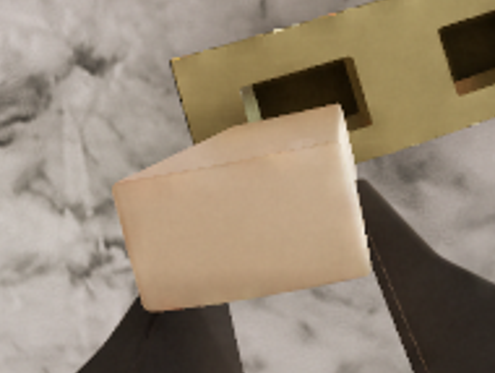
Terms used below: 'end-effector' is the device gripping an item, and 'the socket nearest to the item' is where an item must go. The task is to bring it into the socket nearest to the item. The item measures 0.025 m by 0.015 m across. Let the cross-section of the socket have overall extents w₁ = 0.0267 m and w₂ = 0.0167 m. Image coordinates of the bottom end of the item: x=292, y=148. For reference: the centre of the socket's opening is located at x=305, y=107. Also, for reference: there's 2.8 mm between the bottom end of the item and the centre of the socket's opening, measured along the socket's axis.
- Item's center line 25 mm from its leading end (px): x=281, y=164
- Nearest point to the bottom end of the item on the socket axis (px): x=306, y=108
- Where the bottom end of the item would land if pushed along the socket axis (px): x=292, y=146

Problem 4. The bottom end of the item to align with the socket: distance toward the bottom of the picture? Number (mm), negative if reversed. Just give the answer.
-9.0

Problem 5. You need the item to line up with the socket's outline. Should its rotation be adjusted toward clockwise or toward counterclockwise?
It should be adjusted toward counterclockwise.

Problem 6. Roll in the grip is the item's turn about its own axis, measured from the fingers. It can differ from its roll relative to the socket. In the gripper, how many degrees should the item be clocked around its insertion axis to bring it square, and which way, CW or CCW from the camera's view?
6° CCW

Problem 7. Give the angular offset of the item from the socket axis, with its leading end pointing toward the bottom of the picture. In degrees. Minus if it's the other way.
1
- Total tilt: 4 deg
